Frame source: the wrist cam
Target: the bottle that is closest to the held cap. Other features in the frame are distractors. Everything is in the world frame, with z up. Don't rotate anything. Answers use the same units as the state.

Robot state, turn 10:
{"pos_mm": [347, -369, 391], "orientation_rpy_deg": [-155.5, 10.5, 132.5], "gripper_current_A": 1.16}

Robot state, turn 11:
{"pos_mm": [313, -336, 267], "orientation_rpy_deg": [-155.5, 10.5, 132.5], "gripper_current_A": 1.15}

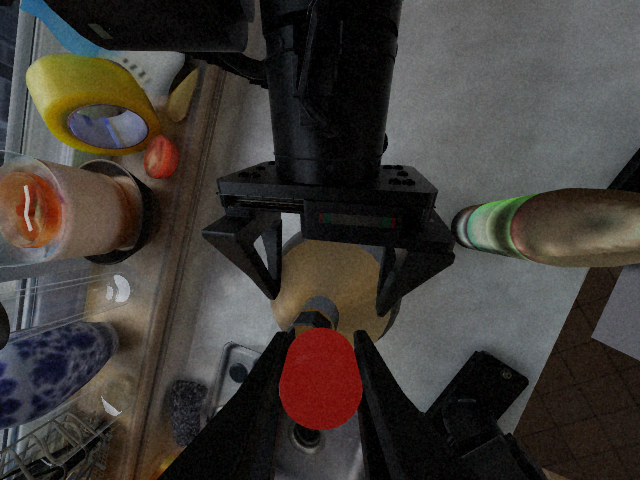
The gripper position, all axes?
[313, -336, 267]

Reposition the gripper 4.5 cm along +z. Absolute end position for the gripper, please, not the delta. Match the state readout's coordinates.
[313, -336, 312]

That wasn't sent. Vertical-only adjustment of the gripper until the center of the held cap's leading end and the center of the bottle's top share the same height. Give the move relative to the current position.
[0, 0, -12]
